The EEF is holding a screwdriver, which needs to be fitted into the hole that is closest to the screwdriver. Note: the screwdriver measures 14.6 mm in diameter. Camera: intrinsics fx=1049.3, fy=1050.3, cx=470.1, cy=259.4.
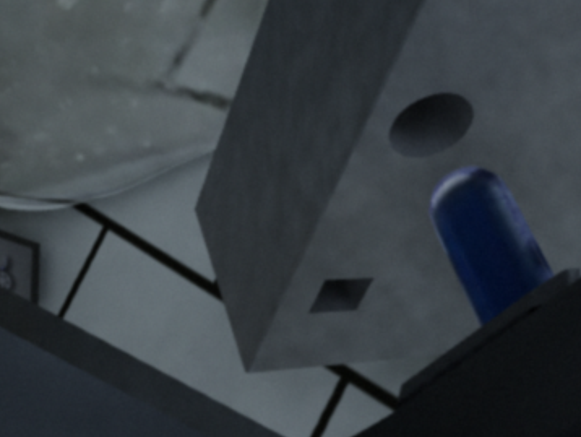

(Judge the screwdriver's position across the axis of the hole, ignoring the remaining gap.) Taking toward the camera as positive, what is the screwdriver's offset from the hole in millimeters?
-2.1 mm
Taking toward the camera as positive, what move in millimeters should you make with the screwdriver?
2.1 mm
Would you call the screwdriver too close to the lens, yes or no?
No
